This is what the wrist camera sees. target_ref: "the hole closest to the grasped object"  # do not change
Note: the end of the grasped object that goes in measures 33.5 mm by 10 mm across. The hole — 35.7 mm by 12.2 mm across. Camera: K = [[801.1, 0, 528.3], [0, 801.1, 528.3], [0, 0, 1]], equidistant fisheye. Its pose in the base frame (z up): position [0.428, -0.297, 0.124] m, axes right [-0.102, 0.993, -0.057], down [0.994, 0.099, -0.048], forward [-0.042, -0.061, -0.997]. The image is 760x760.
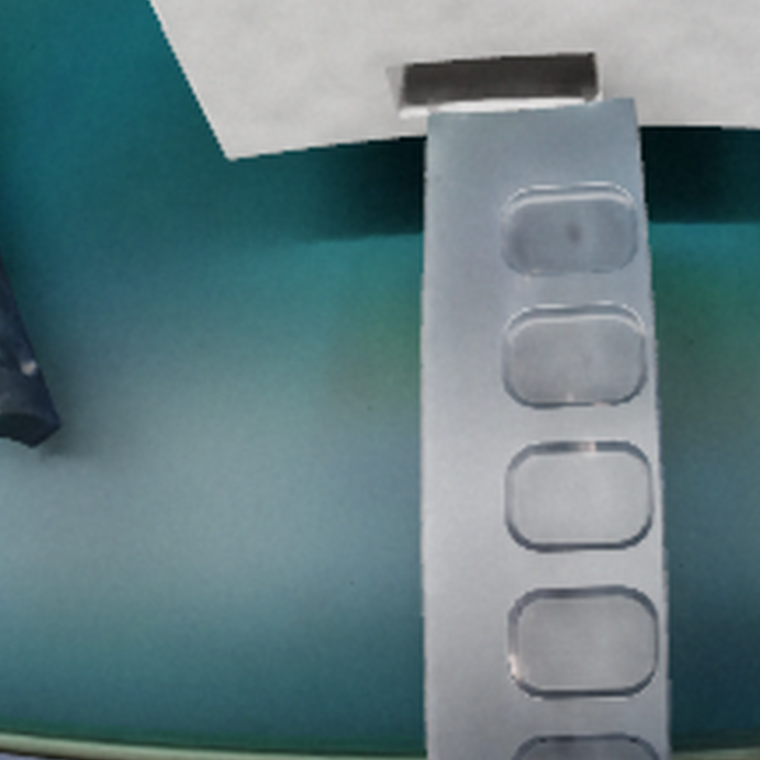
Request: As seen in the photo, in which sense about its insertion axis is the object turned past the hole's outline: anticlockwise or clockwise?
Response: anticlockwise
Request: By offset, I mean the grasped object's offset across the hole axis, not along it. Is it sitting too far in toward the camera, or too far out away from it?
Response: Too far out away from it
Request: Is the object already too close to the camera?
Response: No
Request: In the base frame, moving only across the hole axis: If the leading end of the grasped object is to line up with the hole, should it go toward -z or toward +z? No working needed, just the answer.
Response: +z
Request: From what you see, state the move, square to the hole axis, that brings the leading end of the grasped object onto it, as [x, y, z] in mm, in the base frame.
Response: [0.2, -6.2, 2.2]
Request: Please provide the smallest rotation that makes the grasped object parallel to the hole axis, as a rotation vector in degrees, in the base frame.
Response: [2, -13, 0]
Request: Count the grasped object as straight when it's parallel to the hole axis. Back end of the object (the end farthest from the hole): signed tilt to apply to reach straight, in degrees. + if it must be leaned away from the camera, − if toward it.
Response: -13°
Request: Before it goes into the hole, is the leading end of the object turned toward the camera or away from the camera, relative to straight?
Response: toward
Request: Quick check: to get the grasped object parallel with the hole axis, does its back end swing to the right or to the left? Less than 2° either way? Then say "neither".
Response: neither
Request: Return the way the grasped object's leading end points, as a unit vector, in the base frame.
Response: [-0.99, -0.13, -0.05]
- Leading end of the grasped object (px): [533, 117]
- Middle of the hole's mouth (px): [495, 84]
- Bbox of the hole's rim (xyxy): [384, 52, 602, 118]
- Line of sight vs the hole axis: 40°
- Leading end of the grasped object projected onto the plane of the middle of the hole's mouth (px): [532, 92]
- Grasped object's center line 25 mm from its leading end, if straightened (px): [535, 229]
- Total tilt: 13°
